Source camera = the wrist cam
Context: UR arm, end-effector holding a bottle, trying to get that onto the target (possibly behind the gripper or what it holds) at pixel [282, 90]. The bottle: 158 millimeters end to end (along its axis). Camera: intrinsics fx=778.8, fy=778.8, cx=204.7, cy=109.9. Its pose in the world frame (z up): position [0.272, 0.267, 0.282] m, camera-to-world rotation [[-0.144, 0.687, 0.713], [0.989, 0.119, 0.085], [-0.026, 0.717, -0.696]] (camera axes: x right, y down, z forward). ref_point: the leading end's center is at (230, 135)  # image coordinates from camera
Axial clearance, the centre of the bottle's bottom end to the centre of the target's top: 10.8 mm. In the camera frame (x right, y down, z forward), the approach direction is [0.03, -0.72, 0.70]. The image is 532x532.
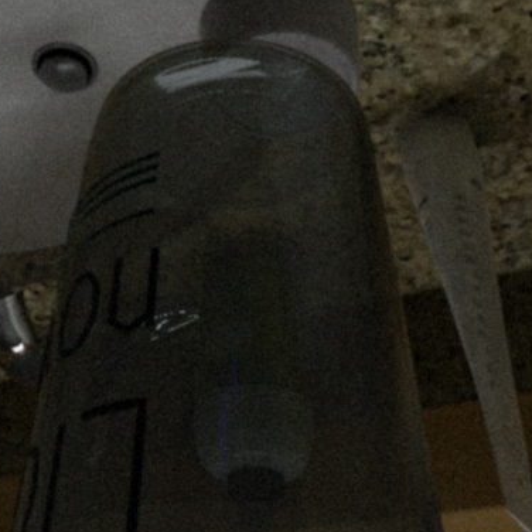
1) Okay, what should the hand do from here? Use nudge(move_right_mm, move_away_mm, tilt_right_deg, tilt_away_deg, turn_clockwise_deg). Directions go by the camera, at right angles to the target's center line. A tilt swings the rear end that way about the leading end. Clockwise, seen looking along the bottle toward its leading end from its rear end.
nudge(11.0, -2.0, 0, 0, 0)
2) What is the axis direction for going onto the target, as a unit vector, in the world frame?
[0.00, 0.00, -1.00]
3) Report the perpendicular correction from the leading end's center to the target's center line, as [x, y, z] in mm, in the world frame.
[-4.2, 10.4, 0.0]
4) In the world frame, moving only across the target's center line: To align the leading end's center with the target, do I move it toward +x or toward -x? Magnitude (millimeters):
4.2 mm -x
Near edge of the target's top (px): (282, 30)
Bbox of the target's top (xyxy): [205, 31, 360, 141]
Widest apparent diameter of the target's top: 156 px
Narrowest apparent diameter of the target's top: 110 px
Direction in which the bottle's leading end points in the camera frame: [0.03, -0.71, 0.70]
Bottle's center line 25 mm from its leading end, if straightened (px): (230, 235)
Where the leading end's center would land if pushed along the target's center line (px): (230, 98)
